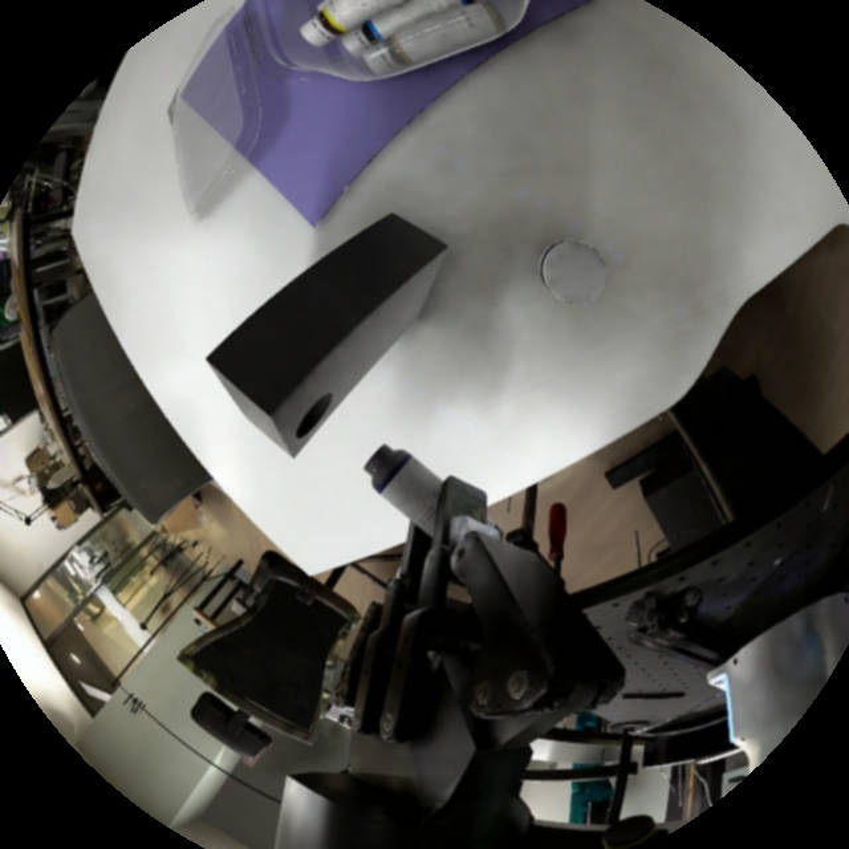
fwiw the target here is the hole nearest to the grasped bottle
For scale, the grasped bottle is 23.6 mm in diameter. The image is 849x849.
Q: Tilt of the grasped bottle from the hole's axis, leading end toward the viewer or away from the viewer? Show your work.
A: If it were straight, the grasped bottle would be seen about 88° from end-on
It's seen about 83° from end-on
Its rear end leans 88 - 83 = 5° toward the viewer, so its leading end points away from the viewer
Answer: Away
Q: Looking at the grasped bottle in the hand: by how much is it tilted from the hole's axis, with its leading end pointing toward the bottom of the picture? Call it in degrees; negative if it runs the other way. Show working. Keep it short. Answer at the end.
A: Leading end at (374, 456)
30 mm back along its center line: (424, 498)
If it were straight, that would be at (426, 494)
The difference has a component of 4.2 px toward the bottom of the picture
At about 2.14 px/mm, that's 4.2 / 2.14 = 2.0 mm
Its rear end leans asin(2.0 / 30) = 4° that way, so its leading end points toward the top of the picture
Answer: -4
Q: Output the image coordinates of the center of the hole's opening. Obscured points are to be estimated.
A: (314, 415)
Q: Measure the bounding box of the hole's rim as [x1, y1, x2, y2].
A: [296, 392, 332, 438]
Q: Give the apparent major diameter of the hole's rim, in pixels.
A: 57 px
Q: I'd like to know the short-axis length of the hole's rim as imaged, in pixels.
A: 15 px
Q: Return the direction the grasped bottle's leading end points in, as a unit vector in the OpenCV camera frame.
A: [-0.77, -0.64, 0.07]
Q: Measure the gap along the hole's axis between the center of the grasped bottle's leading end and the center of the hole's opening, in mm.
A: 30.8 mm
